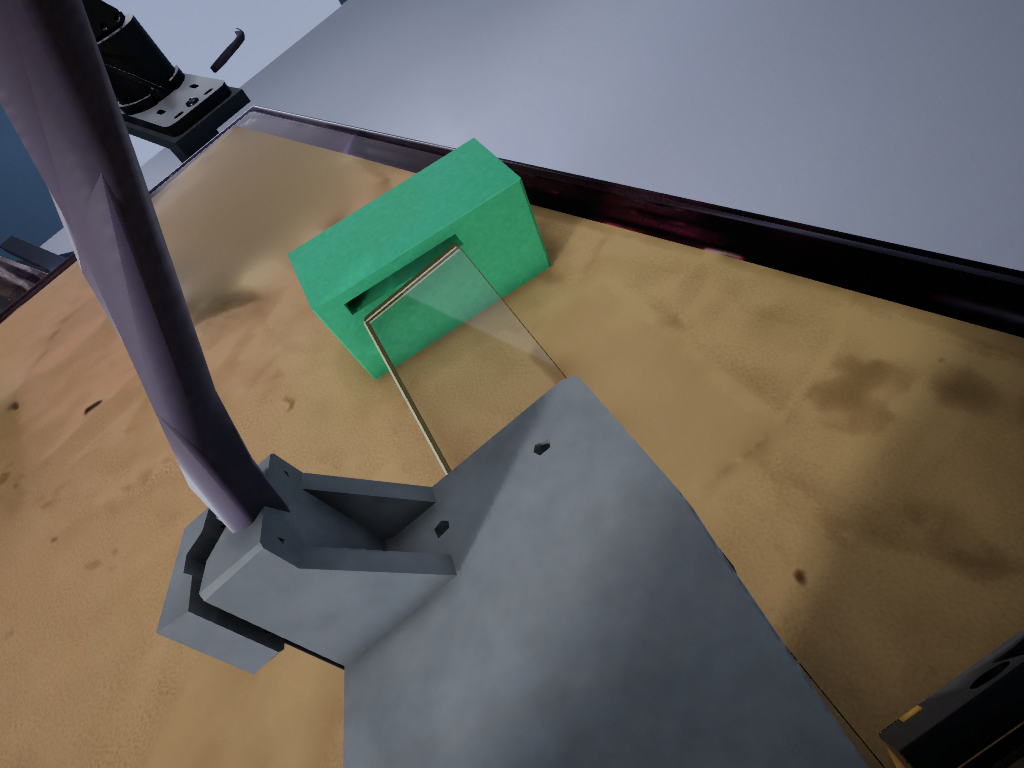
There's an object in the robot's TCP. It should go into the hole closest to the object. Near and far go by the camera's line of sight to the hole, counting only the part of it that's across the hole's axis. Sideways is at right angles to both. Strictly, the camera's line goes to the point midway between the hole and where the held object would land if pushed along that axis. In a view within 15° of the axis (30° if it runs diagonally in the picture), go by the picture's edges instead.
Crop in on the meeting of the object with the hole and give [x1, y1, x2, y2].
[300, 200, 550, 450]
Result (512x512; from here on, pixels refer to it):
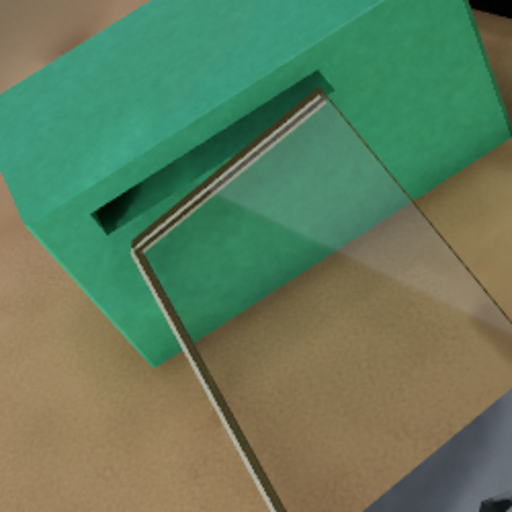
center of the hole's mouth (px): (214, 151)
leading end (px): (224, 166)
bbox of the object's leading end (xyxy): [128, 83, 321, 247]
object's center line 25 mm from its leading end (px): (276, 243)
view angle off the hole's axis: 37°
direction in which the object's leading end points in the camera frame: [-0.49, -0.69, 0.53]
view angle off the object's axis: 44°
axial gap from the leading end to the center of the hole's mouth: 5.7 mm
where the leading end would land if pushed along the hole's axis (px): (214, 152)
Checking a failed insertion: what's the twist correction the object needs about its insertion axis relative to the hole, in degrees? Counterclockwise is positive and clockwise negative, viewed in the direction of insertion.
-11°
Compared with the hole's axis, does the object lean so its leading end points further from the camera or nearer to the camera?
nearer
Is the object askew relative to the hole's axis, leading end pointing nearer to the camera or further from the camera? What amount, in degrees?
nearer, 6°
